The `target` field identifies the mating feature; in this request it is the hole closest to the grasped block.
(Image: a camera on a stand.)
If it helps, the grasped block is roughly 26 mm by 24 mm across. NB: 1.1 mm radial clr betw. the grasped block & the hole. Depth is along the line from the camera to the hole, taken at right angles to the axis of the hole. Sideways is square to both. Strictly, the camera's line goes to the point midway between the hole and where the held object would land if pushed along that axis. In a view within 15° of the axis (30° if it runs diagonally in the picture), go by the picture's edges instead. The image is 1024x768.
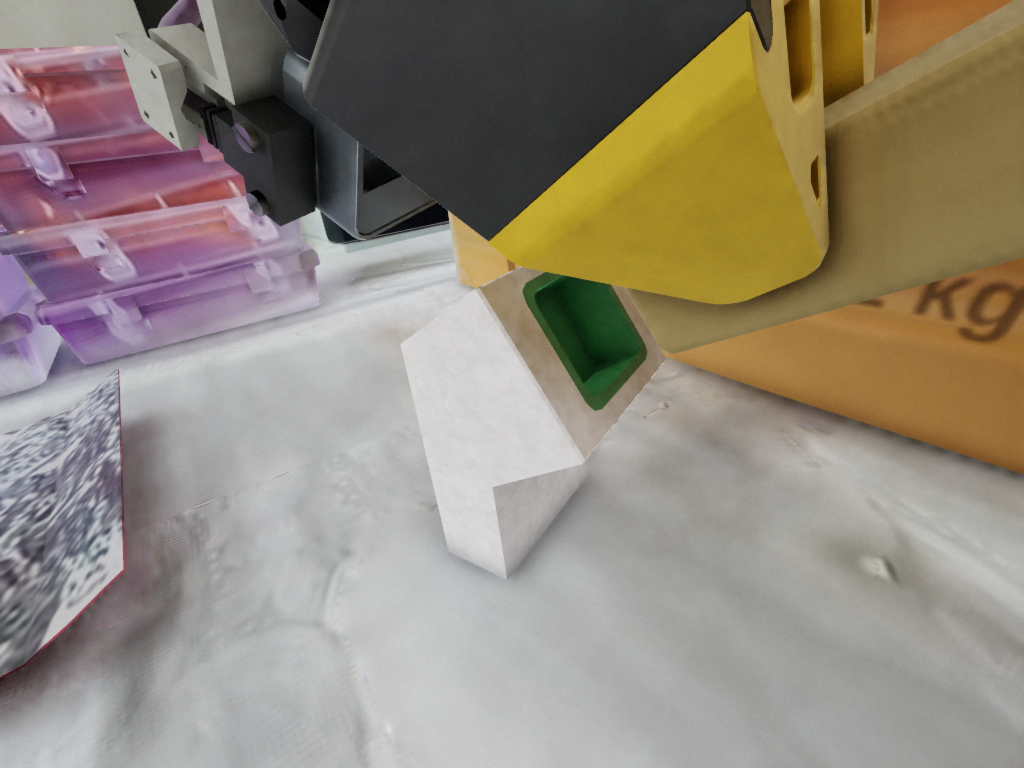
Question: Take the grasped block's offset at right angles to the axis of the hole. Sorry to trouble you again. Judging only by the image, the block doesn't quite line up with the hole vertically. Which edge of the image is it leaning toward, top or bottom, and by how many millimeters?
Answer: Top, 2.2 mm
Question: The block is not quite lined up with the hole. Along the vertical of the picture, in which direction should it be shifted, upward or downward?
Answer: Downward
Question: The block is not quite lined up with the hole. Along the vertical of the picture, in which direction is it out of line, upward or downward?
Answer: Upward
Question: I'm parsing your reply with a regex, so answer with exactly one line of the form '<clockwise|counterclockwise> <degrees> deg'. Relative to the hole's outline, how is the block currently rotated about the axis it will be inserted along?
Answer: counterclockwise 7 deg
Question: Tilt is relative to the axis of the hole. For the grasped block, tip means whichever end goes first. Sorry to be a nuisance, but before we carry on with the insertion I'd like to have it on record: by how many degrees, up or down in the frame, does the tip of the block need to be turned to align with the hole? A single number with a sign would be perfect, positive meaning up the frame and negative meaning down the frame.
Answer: -5°
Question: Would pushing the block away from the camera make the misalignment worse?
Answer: No
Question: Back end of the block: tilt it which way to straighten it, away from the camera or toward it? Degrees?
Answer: Away from the camera, 7°
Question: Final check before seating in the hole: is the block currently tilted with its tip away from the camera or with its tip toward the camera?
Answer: It is tilted with its tip 7° away from the camera.
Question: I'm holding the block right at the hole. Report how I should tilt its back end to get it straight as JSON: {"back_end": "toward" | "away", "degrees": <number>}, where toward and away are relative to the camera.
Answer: {"back_end": "away", "degrees": 7}
